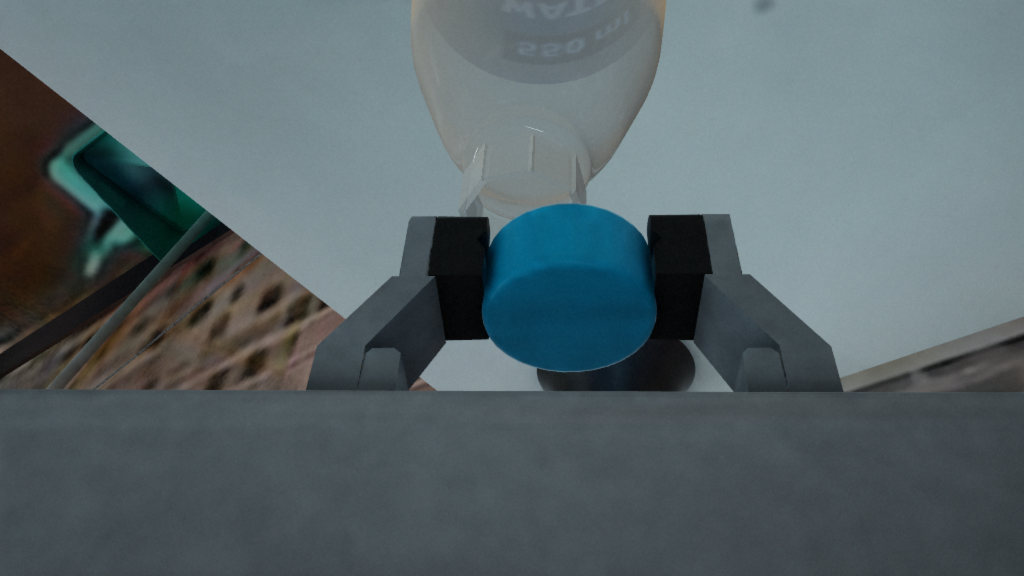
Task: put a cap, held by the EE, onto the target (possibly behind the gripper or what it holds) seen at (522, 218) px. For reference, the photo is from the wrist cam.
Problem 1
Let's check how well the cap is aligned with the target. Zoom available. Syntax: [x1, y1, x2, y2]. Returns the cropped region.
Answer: [390, 20, 760, 390]
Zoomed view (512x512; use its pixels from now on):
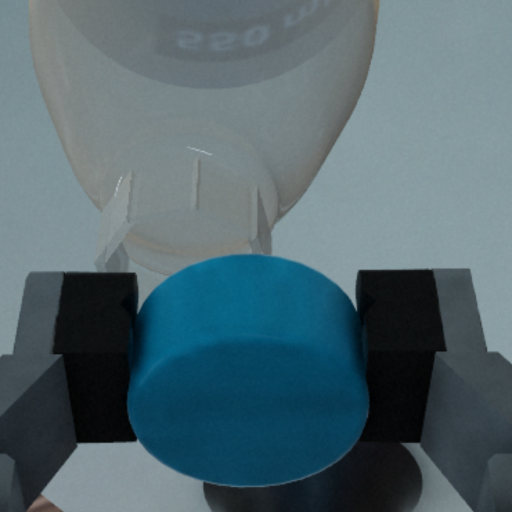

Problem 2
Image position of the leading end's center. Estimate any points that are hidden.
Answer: (247, 334)

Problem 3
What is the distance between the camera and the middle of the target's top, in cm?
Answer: 17.3 cm

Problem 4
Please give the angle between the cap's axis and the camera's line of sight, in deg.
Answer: 46.2 degrees

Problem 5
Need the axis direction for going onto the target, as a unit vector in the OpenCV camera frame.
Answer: [0.06, -0.73, 0.68]

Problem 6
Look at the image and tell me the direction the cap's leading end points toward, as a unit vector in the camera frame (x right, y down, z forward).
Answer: [0.04, -0.74, 0.67]

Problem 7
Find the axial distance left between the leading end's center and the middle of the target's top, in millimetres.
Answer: 12.2 mm

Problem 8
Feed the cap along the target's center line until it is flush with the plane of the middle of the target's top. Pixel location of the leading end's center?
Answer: (248, 273)

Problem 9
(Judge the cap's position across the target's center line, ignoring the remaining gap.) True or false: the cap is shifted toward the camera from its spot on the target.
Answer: True

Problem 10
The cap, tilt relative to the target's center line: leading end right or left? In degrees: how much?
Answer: left, 1.0 degrees

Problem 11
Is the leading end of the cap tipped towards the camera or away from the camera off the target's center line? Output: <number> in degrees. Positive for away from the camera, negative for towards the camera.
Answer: -1.1

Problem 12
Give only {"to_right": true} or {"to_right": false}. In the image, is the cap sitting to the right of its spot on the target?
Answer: {"to_right": true}

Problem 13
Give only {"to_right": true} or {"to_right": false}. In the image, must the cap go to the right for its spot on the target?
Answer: {"to_right": false}

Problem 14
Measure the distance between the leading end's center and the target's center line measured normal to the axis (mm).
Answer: 9.2 mm
